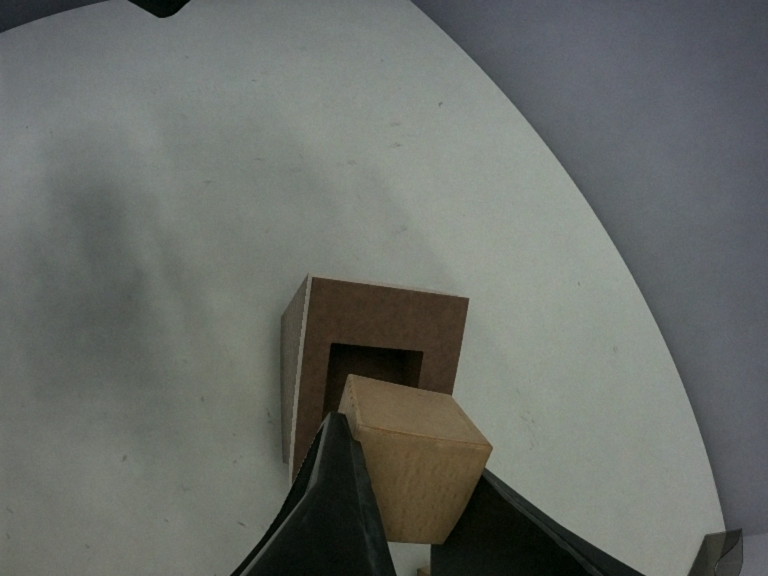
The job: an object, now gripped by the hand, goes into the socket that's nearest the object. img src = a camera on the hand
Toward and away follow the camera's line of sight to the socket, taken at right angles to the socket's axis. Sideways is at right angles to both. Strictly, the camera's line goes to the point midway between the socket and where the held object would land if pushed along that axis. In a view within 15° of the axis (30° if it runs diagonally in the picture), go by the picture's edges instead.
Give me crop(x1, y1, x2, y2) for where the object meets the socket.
crop(250, 220, 540, 510)
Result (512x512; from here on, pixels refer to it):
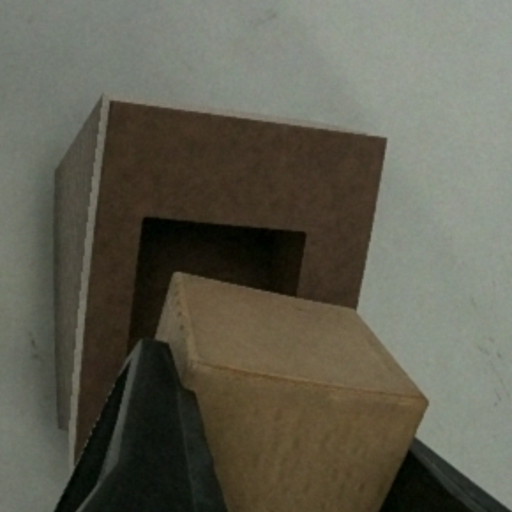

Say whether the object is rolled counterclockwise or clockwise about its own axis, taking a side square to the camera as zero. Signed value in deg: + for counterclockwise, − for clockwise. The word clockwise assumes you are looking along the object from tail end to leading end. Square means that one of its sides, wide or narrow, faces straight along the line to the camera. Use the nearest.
-32

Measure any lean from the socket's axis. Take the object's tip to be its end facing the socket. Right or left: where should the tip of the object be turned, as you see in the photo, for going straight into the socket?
left

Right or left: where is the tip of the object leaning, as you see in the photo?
right

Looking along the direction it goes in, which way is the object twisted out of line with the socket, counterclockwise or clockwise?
It's twisted 7° clockwise out of line.

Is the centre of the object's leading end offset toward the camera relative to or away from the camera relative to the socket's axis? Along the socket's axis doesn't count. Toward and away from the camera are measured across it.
Away

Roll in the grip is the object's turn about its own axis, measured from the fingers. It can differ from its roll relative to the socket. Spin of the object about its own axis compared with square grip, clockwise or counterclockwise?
Counterclockwise
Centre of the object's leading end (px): (241, 373)
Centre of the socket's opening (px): (215, 303)
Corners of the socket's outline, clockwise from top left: (142, 216), (307, 231), (280, 378), (124, 372)
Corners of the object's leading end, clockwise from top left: (173, 269), (356, 308), (299, 457), (128, 430)
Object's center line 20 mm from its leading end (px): (263, 442)
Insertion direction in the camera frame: [-0.23, -0.08, 0.97]
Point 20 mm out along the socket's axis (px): (240, 345)
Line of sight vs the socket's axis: 24 deg
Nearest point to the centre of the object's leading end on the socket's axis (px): (245, 352)
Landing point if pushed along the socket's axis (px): (212, 321)
